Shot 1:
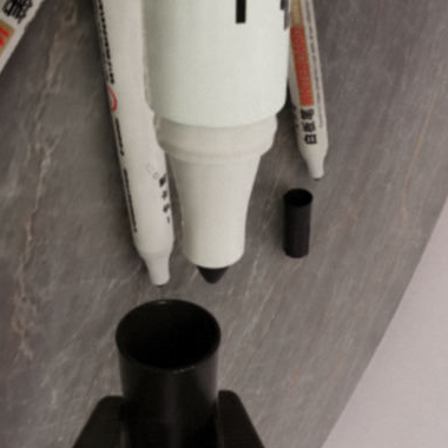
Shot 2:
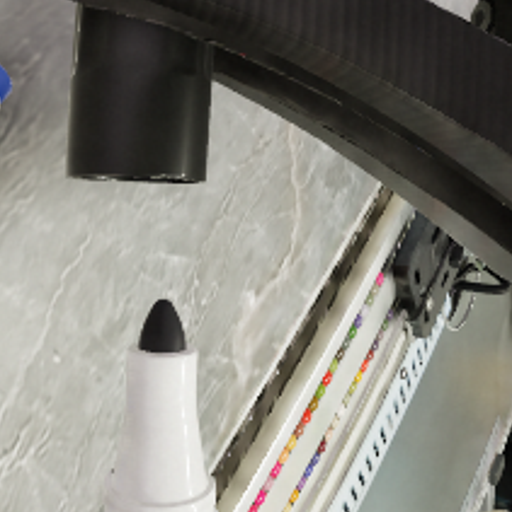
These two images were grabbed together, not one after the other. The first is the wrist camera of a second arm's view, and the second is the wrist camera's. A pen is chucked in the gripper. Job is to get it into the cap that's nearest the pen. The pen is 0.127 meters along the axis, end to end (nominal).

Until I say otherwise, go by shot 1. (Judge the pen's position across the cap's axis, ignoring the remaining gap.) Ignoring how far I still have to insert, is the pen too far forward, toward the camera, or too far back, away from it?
It's too far forward.
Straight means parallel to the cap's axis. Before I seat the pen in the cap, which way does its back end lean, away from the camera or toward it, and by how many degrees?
Toward the camera, by 1.6 degrees.
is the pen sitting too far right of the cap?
yes
